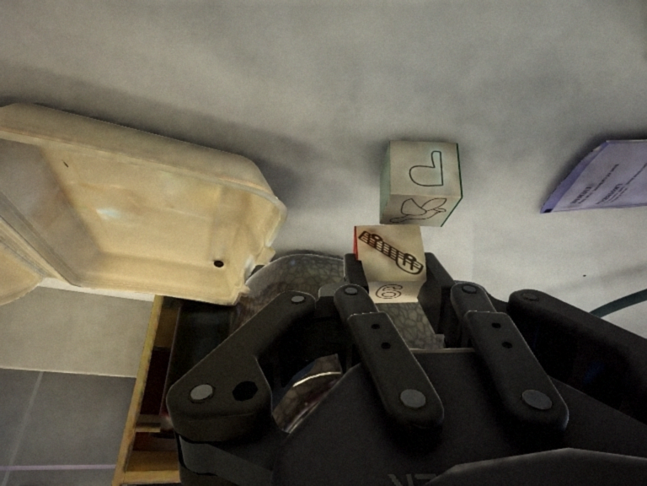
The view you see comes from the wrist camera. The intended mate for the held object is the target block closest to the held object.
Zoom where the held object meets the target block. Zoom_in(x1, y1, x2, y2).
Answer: zoom_in(240, 100, 500, 360)
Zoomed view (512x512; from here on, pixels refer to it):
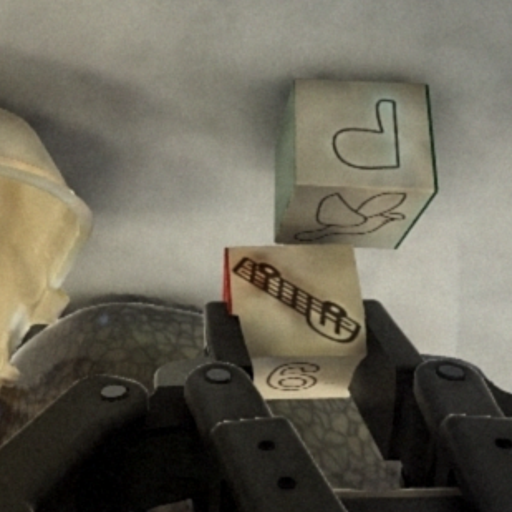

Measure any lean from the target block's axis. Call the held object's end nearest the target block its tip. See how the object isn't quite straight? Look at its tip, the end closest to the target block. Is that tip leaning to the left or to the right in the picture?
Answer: Left

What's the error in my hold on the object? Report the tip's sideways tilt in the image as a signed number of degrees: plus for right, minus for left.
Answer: -4°

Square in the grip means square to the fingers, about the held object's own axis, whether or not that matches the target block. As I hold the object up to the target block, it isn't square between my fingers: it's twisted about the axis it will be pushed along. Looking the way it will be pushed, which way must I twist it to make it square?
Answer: Clockwise

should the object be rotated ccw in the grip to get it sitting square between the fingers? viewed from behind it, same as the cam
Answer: no

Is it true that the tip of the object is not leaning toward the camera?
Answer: Yes

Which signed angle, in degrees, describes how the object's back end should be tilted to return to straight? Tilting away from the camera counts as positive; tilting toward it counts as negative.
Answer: +4°

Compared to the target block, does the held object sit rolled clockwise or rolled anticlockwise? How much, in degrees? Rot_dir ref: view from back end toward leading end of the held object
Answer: 4 deg anticlockwise

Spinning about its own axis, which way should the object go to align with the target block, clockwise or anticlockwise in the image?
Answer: It should go clockwise.

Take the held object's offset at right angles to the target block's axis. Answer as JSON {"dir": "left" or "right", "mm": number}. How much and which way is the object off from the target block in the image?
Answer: {"dir": "left", "mm": 16}

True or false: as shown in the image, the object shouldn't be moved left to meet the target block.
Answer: True

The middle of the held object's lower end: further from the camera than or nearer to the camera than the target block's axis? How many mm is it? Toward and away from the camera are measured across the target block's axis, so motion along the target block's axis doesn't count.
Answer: 16 mm further

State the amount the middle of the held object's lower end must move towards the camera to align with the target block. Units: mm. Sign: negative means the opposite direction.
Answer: +16

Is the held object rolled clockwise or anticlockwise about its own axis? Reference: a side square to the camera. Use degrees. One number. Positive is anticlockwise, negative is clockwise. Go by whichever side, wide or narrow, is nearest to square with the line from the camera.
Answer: -7
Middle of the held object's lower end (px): (283, 273)
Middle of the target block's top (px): (349, 220)
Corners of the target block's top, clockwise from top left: (294, 183), (439, 191), (396, 250), (273, 244)
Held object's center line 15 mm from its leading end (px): (288, 326)
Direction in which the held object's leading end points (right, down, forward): [0.00, -0.88, 0.47]
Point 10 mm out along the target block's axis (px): (351, 258)
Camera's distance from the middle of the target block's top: 17.5 cm
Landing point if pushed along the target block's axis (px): (282, 251)
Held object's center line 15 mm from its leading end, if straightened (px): (283, 328)
